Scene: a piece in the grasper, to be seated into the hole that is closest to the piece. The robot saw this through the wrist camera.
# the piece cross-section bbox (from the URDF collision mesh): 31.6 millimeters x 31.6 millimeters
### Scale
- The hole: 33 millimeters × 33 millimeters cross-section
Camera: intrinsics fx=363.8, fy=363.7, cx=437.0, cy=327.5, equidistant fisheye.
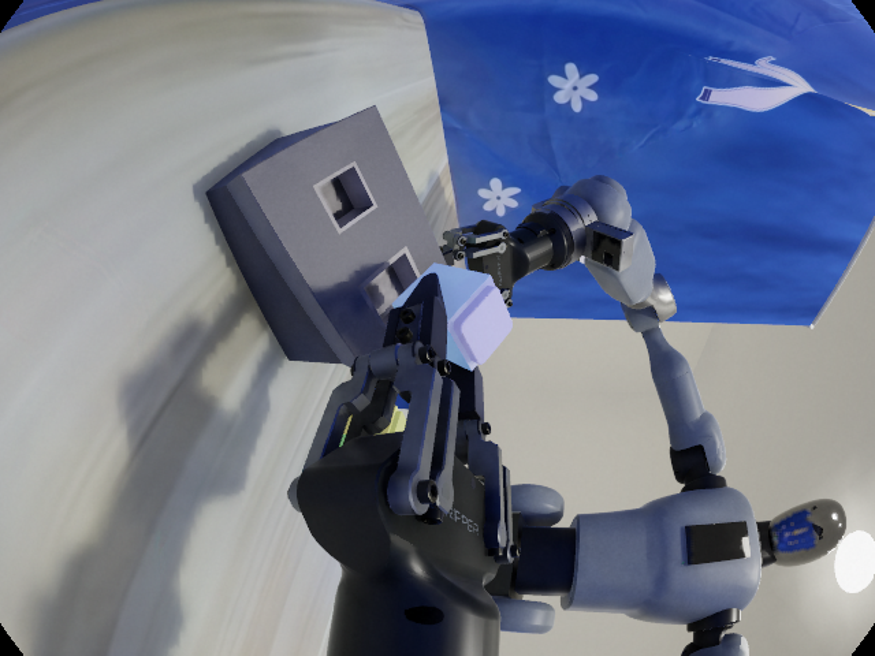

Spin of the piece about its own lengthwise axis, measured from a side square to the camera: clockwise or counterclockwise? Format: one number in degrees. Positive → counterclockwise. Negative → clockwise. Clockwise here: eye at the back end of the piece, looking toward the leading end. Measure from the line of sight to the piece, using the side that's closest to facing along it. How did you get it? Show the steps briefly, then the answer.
Across its leading end, its midline runs from [406, 326] to [446, 285]
Square to the camera, that would run from [416, 334] to [437, 276]
So it's rolled about 32° clockwise
So: -32
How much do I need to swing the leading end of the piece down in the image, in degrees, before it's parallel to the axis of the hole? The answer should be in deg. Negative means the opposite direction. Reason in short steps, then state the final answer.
Leading end at [427, 305]
30 mm back along its center line: [468, 319]
If it were straight, that would be at [471, 313]
The difference has a component of 6.3 px down in the image
At about 2.18 px/mm, that's 6.3 / 2.18 = 2.9 mm
Its back end leans asin(2.9 / 30) = 6° that way, so its leading end points up in the image
So: +6
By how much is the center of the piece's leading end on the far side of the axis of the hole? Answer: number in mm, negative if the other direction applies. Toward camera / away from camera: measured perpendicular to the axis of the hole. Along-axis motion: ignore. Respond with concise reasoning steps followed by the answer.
Leading end at [427, 305], hole at [397, 293]
Gap along the axis ≈ 22.6 mm
Pushed straight in, it lands at [399, 300]
Its miss has a component of 2.7 px away from the camera
Scale that way ≈ 1.38 px/mm
Offset = 2.7 / 1.38 = 2.0 mm
So: +2.0
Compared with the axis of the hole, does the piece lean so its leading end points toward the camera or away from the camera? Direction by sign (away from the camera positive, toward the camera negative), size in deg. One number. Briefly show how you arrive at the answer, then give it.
Leading end at [427, 305]
30 mm back along its center line: [468, 319]
If it were straight, that would be at [471, 313]
The difference has a component of 2.3 px toward the camera
At about 1.37 px/mm, that's 2.3 / 1.37 = 1.7 mm
Its back end leans asin(1.7 / 30) = 3° that way, so its leading end points away from the camera
So: +3
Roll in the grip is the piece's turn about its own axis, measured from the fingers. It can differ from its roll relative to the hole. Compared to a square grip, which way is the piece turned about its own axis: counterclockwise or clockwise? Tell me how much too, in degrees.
1° clockwise
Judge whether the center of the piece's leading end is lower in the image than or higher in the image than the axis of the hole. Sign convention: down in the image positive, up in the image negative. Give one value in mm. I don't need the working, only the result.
+3.4
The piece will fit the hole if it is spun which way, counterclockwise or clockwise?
clockwise
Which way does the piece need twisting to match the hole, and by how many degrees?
Clockwise, 5°
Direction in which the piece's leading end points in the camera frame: [-0.65, -0.26, 0.72]
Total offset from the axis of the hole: 3.9 mm
